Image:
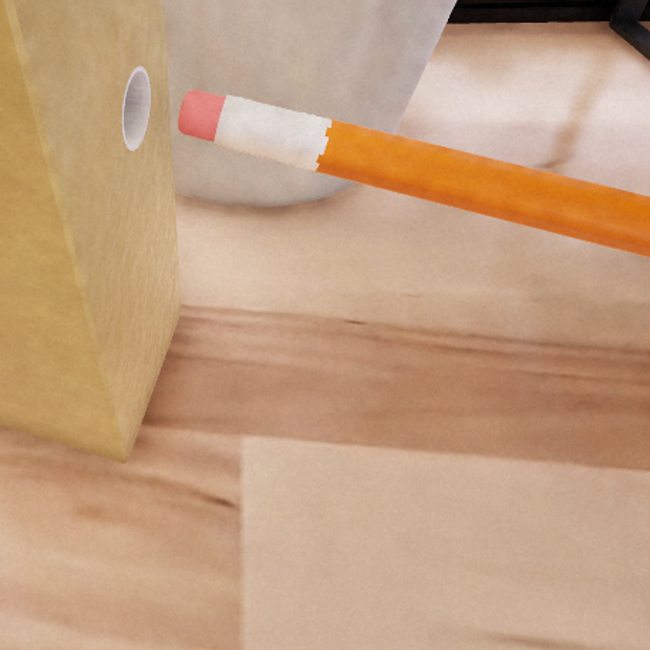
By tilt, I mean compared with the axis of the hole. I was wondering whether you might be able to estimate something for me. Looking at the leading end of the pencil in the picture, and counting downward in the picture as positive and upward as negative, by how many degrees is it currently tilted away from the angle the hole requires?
-8°
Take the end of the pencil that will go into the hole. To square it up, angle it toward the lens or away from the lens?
Away from the lens
